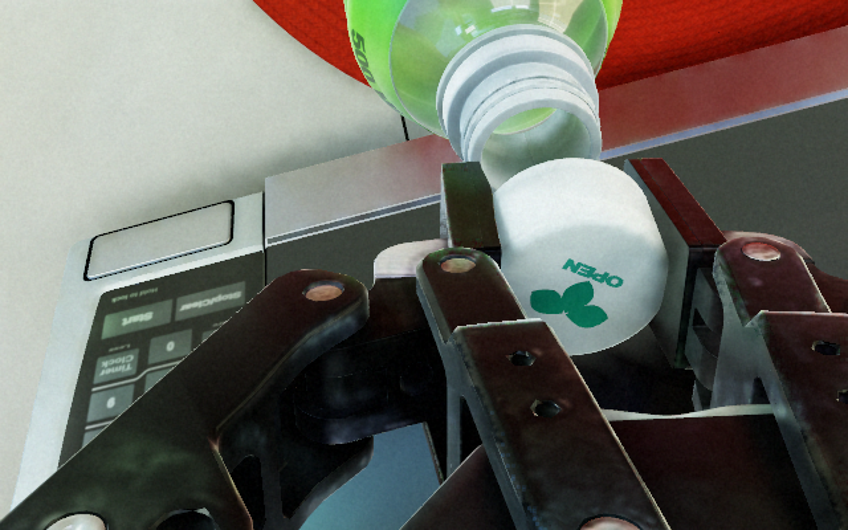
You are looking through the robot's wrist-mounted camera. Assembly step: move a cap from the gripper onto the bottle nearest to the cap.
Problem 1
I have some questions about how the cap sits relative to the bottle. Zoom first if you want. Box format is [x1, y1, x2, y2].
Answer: [410, 10, 700, 300]
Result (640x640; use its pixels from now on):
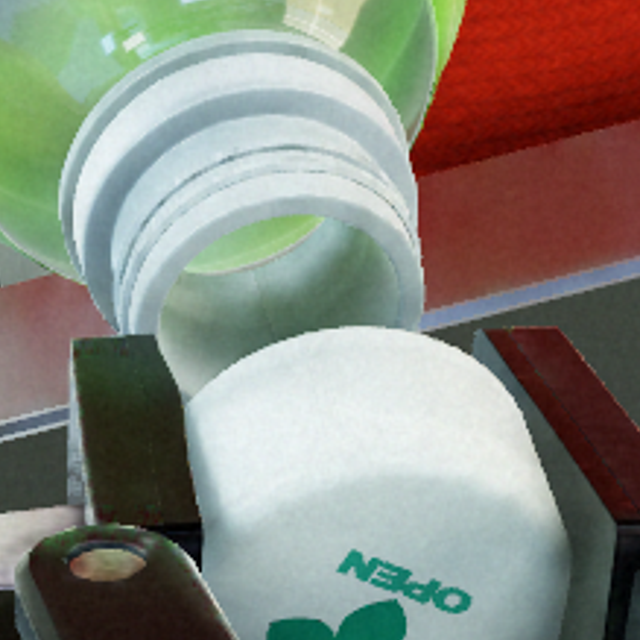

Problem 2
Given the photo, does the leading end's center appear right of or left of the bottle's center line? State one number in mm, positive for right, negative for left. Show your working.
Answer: Leading end at (337, 481), bottle at (280, 321)
Gap along the axis ≈ 21.0 mm
Pushed straight on, it lands at (281, 319)
Its miss has a component of 1.2 px right
Scale that way ≈ 11.82 px/mm
Offset = 1.2 / 11.82 = 0.1 mm
Answer: +0.1

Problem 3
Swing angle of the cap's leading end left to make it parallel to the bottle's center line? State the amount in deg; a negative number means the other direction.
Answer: +3

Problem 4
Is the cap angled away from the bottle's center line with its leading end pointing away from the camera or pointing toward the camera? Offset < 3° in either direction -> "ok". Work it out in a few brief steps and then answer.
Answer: If it were straight, the cap would be seen about 44° from end-on
It's seen about 39° from end-on
Its back end leans 44 - 39 = 5° toward the camera, so its leading end points away from the camera
Answer: away

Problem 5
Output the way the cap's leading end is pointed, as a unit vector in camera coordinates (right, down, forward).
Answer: [-0.05, -0.63, 0.77]

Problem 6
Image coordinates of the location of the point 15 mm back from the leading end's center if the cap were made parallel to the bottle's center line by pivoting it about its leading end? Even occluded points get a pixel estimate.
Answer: (383, 615)

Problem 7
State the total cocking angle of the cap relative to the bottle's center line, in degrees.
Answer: 6°
